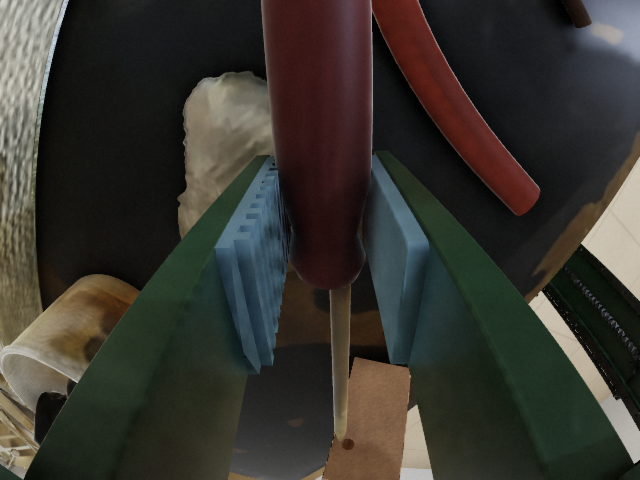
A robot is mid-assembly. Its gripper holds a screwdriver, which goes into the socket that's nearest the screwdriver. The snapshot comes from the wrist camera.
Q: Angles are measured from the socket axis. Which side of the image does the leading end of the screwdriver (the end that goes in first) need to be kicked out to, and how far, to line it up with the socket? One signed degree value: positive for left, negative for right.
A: 7°

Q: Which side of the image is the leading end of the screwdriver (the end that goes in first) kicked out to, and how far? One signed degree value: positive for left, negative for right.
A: -7°

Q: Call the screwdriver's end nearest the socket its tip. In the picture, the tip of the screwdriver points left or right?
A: right

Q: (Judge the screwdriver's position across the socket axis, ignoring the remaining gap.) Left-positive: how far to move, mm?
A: -4.7 mm

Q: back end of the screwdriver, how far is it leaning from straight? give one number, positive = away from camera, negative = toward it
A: -6°

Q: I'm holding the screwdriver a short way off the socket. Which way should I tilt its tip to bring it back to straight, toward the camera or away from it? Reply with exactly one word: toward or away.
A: toward
